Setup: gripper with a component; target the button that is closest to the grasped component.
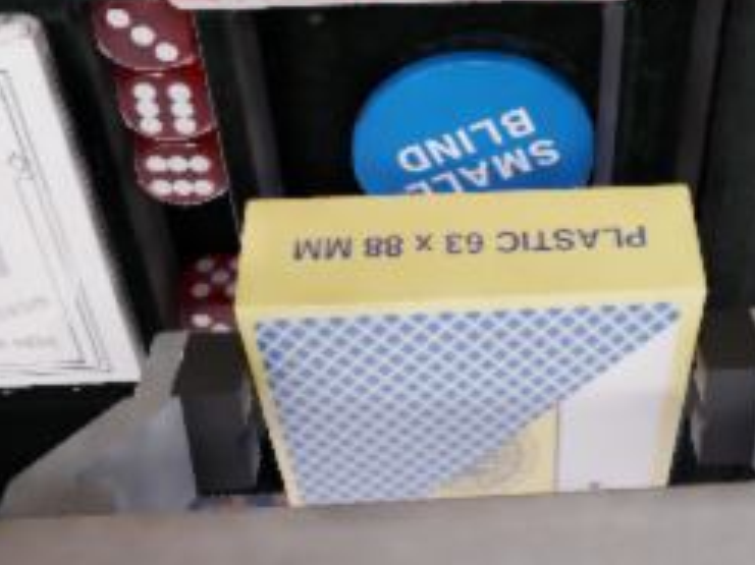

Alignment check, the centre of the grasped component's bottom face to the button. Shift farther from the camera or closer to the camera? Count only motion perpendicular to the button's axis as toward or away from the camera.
Closer
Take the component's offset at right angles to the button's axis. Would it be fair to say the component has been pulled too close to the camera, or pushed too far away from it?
pushed
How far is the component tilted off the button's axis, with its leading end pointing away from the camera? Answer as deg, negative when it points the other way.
-6
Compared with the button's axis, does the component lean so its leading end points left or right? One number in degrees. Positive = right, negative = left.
0
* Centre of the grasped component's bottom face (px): (476, 357)
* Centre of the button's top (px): (474, 158)
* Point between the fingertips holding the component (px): (474, 349)
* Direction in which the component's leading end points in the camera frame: [-0.07, -0.74, 0.67]
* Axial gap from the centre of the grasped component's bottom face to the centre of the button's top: 47.3 mm
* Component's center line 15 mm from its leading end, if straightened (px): (479, 429)
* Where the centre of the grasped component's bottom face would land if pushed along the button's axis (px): (469, 173)
